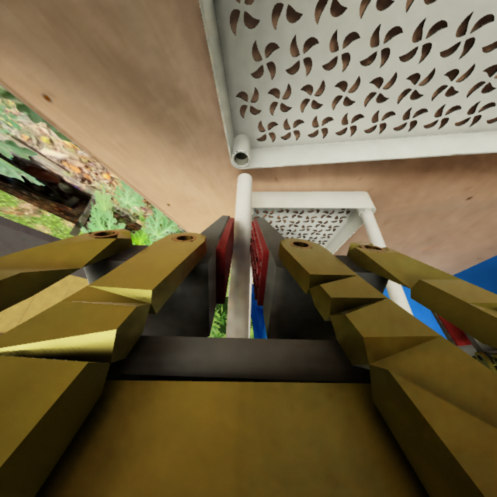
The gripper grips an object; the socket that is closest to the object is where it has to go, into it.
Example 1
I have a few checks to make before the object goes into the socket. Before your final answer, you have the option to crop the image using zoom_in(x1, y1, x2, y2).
zoom_in(190, 110, 290, 210)
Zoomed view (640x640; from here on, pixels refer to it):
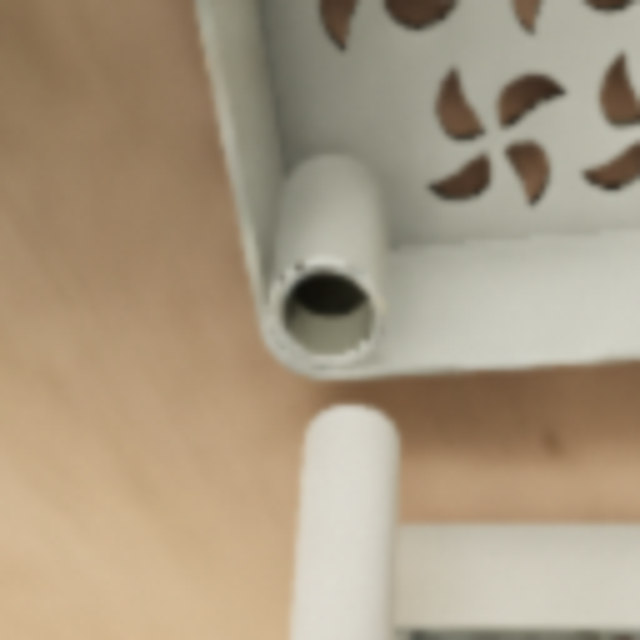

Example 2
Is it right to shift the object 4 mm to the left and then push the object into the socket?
Not yet. Tilt the object's rear end 3.4 degrees toward the viewer, pivoting on its leading end. Then make that move, and slide it straight in.
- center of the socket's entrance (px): (327, 317)
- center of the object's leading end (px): (352, 442)
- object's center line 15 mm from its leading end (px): (347, 533)
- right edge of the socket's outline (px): (372, 321)
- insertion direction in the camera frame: [0.02, -0.89, 0.46]
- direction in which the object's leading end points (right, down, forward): [0.03, -0.91, 0.41]
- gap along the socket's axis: 24 mm
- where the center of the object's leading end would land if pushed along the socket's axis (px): (357, 320)
